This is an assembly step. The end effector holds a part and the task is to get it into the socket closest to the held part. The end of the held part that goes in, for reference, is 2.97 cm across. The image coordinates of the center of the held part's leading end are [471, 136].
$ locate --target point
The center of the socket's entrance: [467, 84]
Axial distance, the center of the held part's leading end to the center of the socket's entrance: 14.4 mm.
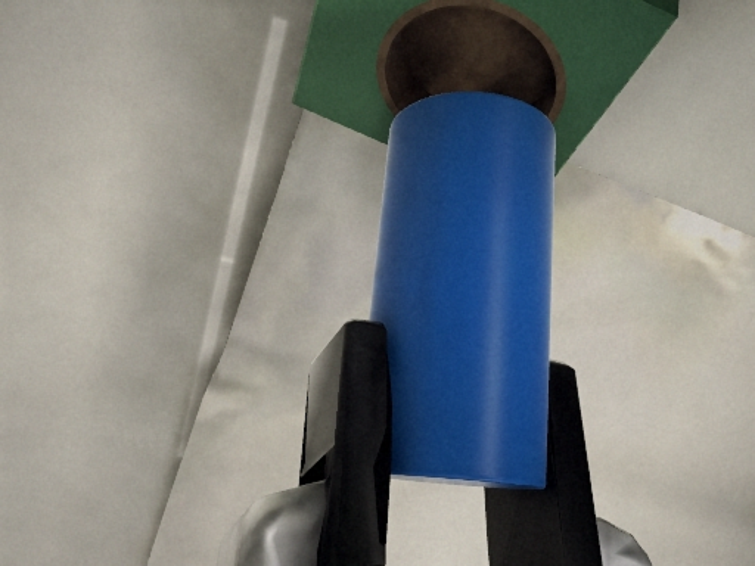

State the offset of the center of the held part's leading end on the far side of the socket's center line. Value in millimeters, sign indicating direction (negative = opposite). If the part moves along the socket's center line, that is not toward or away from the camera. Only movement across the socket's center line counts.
-0.6
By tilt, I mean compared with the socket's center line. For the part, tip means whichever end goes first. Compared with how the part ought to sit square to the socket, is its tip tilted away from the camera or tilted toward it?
Toward it
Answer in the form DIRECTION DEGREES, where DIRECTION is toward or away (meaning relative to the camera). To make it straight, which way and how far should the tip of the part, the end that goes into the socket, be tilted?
away 17
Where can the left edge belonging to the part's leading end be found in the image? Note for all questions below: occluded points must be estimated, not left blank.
[389, 127]
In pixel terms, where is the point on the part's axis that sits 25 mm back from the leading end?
[462, 266]
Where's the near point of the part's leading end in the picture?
[493, 91]
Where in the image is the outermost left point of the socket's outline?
[385, 58]
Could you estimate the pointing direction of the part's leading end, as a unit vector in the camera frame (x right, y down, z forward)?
[0.10, -0.95, 0.30]
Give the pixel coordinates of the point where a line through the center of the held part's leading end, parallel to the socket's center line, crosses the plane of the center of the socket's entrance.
[486, 87]
